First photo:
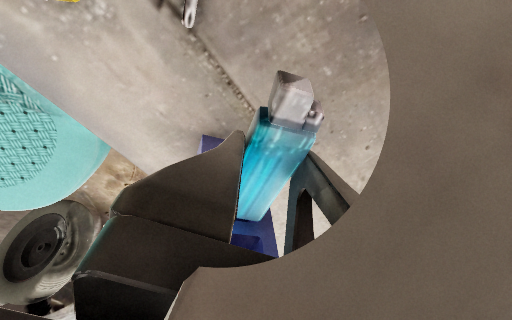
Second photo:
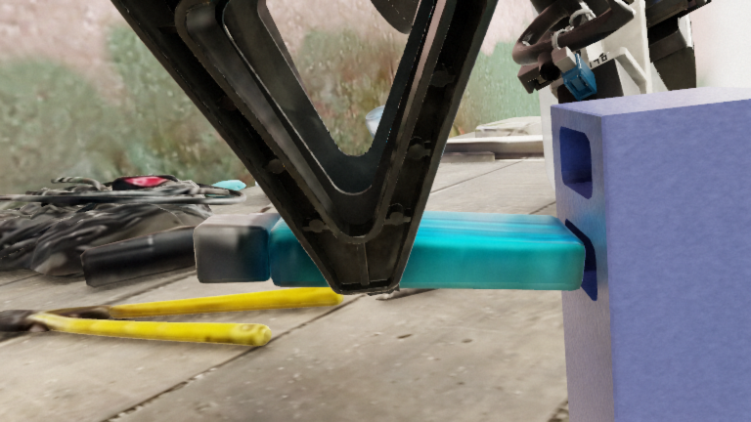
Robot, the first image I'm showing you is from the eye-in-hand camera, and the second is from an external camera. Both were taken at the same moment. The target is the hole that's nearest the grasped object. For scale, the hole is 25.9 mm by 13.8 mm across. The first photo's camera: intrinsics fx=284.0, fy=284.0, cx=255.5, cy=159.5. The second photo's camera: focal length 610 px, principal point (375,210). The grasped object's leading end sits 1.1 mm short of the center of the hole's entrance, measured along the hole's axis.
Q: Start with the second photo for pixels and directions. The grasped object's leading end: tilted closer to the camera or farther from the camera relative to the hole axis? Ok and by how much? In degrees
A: Farther, 6°
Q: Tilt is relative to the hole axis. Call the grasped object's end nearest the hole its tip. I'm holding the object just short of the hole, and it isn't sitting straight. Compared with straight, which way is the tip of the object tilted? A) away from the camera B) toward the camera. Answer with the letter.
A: A
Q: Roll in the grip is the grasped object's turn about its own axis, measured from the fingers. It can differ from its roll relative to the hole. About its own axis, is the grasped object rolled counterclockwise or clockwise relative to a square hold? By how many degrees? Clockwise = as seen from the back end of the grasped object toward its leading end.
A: Counterclockwise, 9°
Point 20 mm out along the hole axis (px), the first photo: (248,185)
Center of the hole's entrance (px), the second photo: (579,258)
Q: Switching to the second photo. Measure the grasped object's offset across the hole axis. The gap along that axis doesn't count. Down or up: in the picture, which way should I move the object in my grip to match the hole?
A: down
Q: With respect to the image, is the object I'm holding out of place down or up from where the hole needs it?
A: up
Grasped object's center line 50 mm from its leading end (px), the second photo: (349,249)
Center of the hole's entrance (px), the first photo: (236,210)
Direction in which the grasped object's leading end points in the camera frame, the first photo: [-0.30, 0.65, 0.70]
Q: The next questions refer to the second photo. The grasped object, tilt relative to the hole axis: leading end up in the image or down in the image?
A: Down
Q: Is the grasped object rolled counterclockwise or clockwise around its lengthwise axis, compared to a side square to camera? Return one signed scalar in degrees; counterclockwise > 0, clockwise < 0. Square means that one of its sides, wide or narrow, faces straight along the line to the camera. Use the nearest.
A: -18
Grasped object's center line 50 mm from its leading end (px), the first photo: (270,147)
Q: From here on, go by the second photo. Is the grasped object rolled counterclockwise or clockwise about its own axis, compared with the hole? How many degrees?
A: Clockwise, 2°
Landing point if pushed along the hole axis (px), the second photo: (577,251)
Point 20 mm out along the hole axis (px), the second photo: (488,266)
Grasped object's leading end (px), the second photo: (573,252)
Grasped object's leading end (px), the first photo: (239,211)
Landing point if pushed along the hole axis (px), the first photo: (238,212)
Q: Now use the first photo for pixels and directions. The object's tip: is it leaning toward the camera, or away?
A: away
